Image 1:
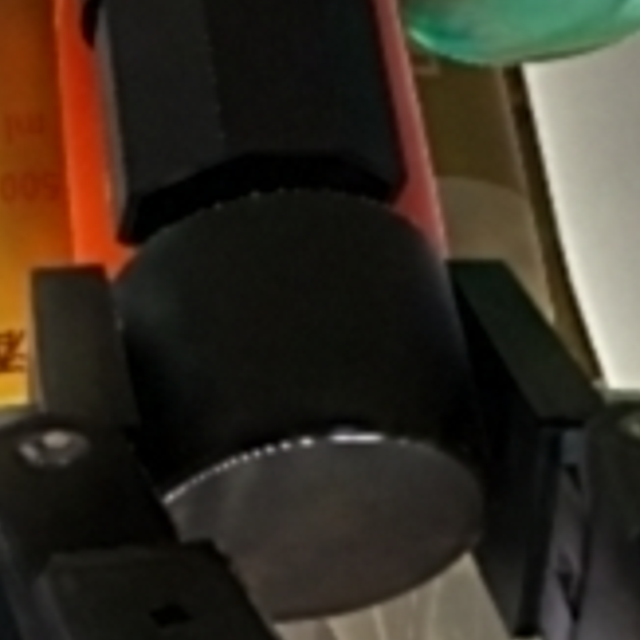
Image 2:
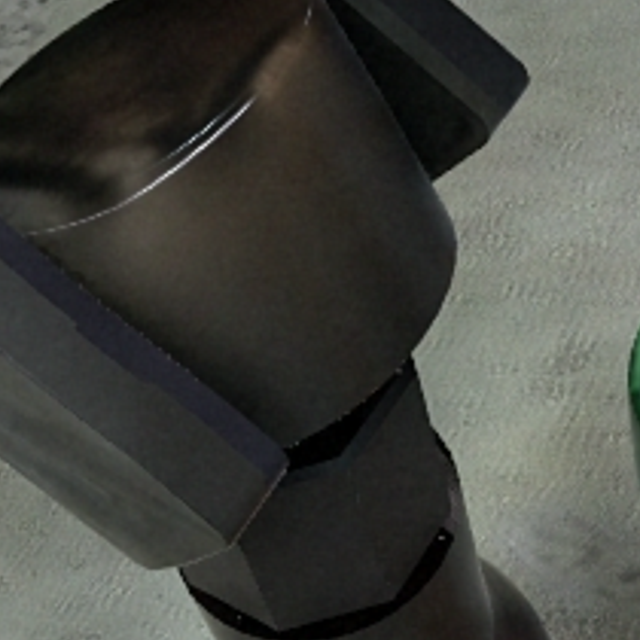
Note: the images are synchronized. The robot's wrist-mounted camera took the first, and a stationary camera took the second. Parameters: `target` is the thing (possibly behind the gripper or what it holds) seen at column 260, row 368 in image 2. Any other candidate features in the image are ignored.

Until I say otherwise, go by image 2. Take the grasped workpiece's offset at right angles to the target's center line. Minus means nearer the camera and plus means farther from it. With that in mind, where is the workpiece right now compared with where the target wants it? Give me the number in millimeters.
-2 mm

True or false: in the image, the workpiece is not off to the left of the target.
True

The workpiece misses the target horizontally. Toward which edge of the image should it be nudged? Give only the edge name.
left

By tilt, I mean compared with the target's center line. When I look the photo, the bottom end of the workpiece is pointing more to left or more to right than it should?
right

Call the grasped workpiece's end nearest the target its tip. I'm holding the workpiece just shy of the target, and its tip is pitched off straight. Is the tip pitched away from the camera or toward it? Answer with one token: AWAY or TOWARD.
TOWARD
